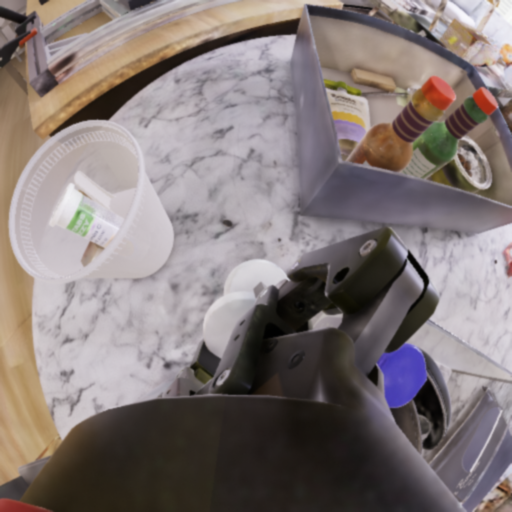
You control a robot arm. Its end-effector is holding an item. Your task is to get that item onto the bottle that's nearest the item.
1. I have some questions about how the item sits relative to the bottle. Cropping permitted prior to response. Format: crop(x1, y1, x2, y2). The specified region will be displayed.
crop(150, 180, 360, 390)
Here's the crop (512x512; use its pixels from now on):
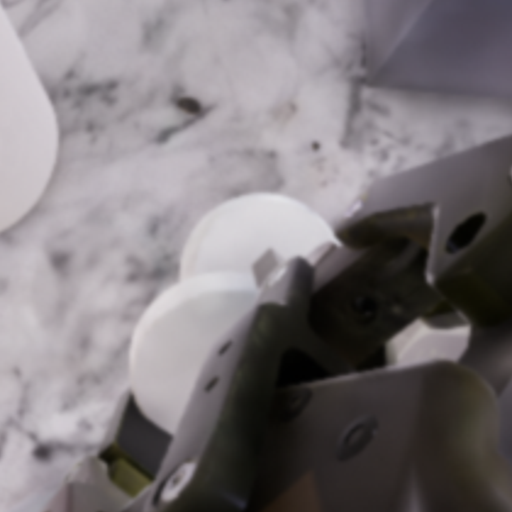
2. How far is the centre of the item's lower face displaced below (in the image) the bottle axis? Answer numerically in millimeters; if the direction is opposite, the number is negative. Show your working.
Leading end at [222, 355], bottle at [269, 273]
Gap along the axis ≈ 10.3 mm
Pushed straight on, it lands at [221, 351]
Its miss has a component of 77.7 px down in the image
Scale that way ≈ 3.66 px/mm
Offset = 77.7 / 3.66 = 21.2 mm
=> 21.2
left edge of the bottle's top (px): [194, 273]
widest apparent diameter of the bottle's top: 149 px
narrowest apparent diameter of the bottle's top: 145 px
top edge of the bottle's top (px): [269, 199]
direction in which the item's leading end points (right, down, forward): [-0.19, -0.24, 0.95]
